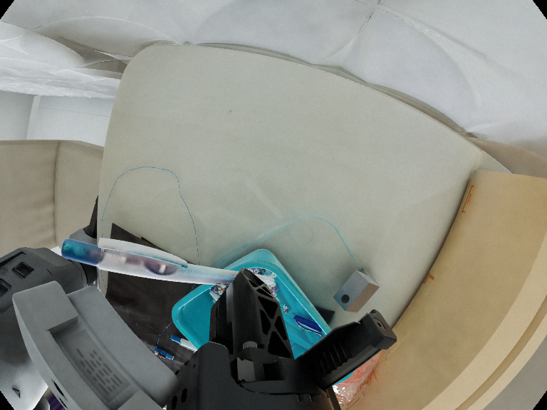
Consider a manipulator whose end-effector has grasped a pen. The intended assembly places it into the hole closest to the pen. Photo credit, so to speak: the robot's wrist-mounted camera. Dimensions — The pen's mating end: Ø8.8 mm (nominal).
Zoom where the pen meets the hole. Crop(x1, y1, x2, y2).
crop(230, 240, 370, 380)
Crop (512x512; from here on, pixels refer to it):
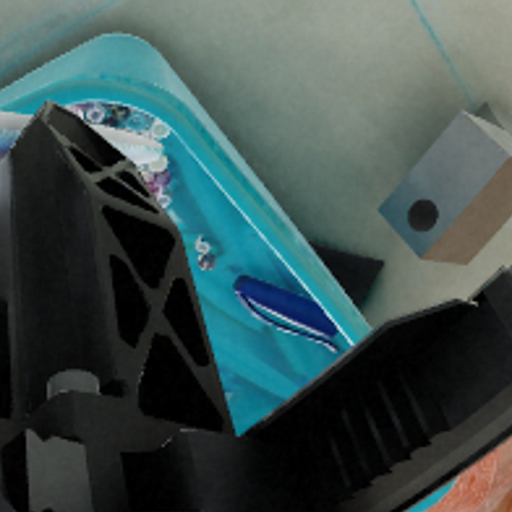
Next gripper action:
Tilt the pen's back end 8° up in the image and 9° farther from the camera, pivoting on its leading end. Shift the pen 8.5 mm closer to the camera. Then slide it straight in.
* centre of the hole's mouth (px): (422, 215)
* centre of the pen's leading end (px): (158, 151)
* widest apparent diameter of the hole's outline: 34 px
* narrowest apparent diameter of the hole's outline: 29 px
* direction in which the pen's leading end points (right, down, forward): [0.63, 0.29, 0.72]
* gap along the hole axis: 99.7 mm
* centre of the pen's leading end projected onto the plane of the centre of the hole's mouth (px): (398, 211)
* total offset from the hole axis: 8.5 mm
